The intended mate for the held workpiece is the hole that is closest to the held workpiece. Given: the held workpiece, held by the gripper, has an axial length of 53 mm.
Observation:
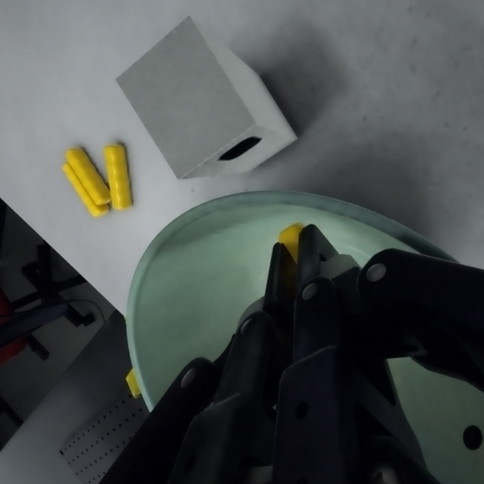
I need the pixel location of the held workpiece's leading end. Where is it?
[288, 227]

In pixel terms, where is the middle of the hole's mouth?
[240, 149]

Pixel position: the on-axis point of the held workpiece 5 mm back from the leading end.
[294, 237]

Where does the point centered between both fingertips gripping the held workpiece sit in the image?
[308, 251]

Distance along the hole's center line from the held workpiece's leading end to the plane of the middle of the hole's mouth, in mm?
39.1 mm

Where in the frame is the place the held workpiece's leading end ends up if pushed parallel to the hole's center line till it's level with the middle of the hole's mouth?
[239, 148]

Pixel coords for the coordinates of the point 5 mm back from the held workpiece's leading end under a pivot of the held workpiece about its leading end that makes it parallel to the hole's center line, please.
[294, 237]

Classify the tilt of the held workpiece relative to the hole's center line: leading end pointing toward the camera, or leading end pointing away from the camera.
Away

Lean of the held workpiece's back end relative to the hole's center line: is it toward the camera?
Yes

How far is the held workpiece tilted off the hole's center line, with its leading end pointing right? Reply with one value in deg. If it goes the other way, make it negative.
-1

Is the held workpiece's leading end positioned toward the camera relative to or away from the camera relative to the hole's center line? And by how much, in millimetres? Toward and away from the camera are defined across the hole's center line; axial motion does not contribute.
Toward, 2.3 mm

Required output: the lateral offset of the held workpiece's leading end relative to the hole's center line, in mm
2.3 mm
